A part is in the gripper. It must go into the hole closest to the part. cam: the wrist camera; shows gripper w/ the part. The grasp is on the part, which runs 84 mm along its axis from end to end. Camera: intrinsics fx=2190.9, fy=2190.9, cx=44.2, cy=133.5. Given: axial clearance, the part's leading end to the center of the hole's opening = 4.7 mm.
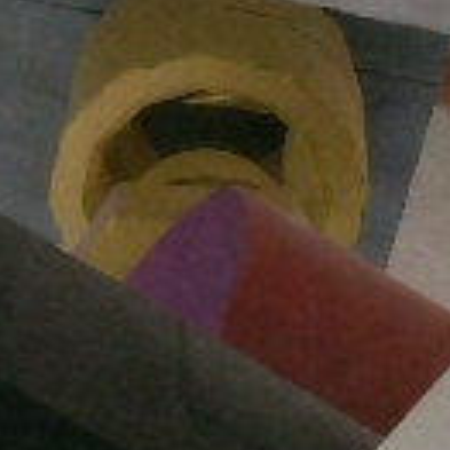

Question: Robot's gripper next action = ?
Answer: Tilt the part's back end 5 degrees farther from the camera, pivoting on its leading end. Then push it straight in.
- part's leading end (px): (206, 217)
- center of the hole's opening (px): (206, 199)
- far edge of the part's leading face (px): (201, 289)
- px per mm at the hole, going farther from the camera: 9.5
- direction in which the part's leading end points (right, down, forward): [0.10, -0.36, 0.93]
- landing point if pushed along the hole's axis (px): (208, 194)
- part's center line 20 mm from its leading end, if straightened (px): (198, 331)
